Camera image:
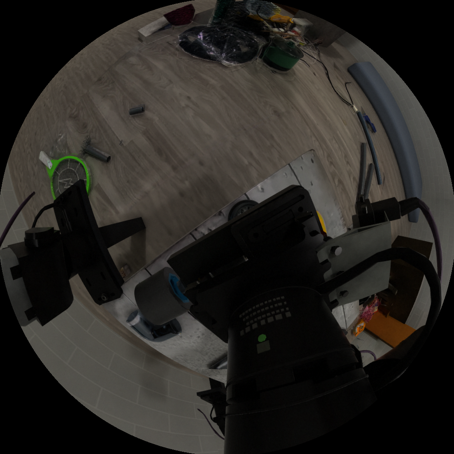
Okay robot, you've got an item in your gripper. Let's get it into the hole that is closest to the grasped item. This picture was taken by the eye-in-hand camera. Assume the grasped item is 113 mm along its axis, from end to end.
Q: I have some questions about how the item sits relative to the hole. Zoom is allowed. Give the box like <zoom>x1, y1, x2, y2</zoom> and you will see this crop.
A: <zoom>140, 230, 240, 330</zoom>
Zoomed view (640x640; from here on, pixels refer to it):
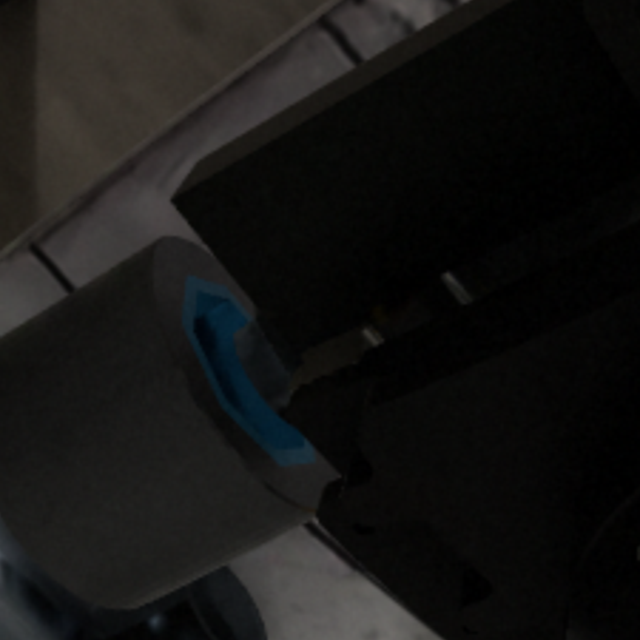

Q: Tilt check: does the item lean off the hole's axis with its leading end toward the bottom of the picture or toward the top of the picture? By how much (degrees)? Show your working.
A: Leading end at x=272, y=380
10 mm back along its center line: x=316, y=349
If it were straight, that would be at x=318, y=353
The difference has a component of 4.6 px toward the top of the picture
At about 5.81 px/mm, that's 4.6 / 5.81 = 0.8 mm
Its back end leans asin(0.8 / 10) = 5° that way, so its leading end points toward the bottom of the picture
So: Down, 5°

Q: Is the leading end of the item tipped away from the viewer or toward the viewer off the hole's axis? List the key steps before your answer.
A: If it were straight, the item would be seen about 71° from end-on
It's seen about 73° from end-on
Its back end leans 73 - 71 = 2° away from the viewer, so its leading end points toward the viewer
So: Toward

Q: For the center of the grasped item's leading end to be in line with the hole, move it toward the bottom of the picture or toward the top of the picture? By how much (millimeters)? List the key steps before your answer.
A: Leading end at x=272, y=380, hole at x=250, y=370
Gap along the axis ≈ 2.4 mm
Pushed straight in, it lands at x=261, y=386
Its miss has a component of 19.3 px toward the bottom of the picture
Scale that way ≈ 5.75 px/mm
Offset = 19.3 / 5.75 = 3.4 mm
So: Up, 3.4 mm

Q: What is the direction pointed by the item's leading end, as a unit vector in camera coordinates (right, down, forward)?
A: [-0.79, 0.58, -0.17]
